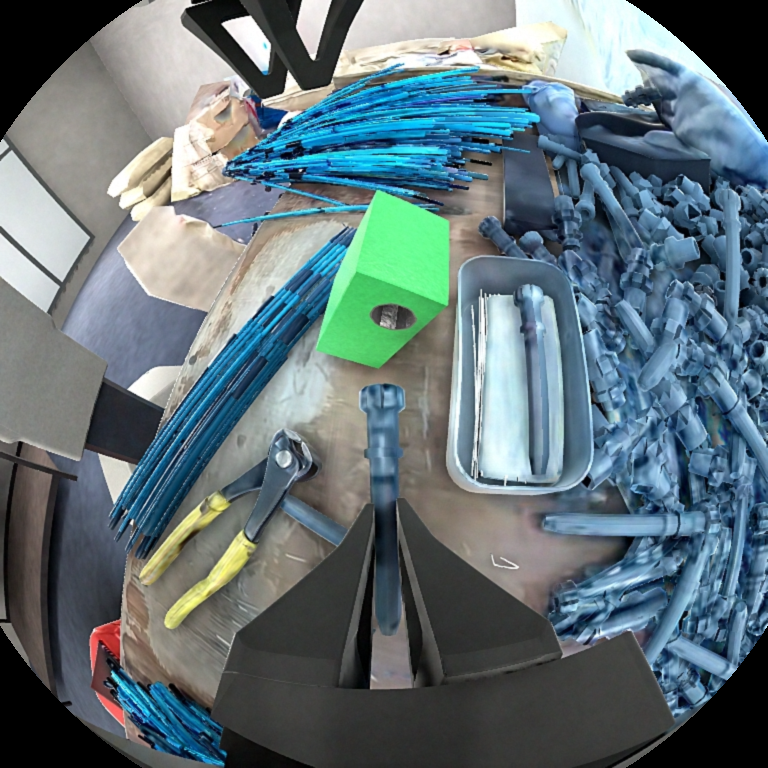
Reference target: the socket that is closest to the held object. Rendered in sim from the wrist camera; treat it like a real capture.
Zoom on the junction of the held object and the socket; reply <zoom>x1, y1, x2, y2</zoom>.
<zoom>180, 240, 520, 580</zoom>
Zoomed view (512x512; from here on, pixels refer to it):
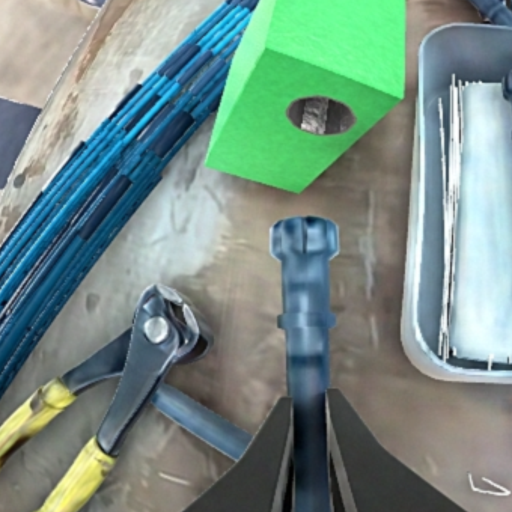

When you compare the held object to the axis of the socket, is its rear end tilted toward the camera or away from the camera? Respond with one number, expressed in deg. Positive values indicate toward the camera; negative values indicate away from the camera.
-5

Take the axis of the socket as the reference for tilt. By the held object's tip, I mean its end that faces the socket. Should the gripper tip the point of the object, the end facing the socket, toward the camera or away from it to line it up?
Away from it

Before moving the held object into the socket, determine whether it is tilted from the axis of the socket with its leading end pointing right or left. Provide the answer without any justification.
left

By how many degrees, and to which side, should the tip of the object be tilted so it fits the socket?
9° to the right

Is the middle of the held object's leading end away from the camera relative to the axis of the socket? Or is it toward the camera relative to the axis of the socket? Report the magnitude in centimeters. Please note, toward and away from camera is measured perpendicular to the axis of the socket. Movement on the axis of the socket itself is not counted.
away, 0.40 cm

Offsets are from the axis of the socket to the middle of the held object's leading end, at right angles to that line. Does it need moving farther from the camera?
No.

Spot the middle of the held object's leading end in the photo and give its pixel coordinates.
(303, 223)

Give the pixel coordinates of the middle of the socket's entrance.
(320, 116)

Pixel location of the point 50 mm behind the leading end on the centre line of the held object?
(309, 417)

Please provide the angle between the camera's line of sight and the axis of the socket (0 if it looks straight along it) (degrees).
56 deg

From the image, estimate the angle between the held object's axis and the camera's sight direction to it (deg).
75 deg

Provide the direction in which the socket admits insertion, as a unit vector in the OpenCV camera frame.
[0.13, -0.92, 0.37]

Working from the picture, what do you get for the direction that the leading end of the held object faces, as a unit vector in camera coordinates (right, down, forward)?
[-0.03, -0.96, 0.28]

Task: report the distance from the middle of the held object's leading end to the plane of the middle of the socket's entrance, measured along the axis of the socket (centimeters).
3.10 cm

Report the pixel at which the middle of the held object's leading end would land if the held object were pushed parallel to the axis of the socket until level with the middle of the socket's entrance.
(318, 124)

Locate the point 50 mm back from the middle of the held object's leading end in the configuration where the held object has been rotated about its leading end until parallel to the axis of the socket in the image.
(276, 417)

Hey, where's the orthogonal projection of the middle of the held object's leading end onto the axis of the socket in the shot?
(306, 217)
